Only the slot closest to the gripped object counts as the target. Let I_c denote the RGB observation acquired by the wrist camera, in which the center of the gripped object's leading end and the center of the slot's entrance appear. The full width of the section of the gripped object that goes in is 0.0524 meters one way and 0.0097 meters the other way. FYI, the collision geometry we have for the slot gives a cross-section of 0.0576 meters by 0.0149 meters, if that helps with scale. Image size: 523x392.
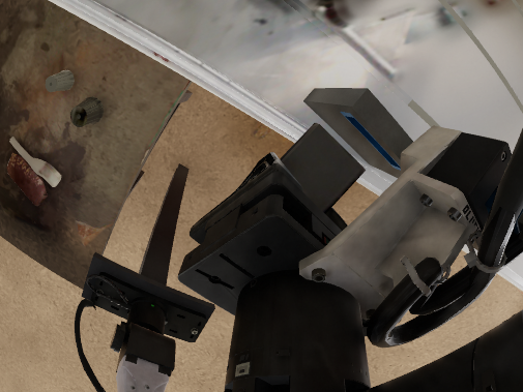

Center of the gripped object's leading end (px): (341,146)
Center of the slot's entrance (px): (374,143)
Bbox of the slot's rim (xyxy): [344, 115, 401, 168]
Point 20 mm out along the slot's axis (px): (357,163)
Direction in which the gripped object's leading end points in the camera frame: [0.65, -0.76, -0.01]
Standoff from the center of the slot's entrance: 18 mm
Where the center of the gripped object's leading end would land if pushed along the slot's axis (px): (356,128)

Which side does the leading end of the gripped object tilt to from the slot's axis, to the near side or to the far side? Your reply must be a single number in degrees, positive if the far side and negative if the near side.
0

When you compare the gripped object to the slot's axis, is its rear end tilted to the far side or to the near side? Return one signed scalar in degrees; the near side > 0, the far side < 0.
0

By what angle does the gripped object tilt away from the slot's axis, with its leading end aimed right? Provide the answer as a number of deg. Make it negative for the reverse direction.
+1

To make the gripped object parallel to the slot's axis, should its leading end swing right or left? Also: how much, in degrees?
1 deg left
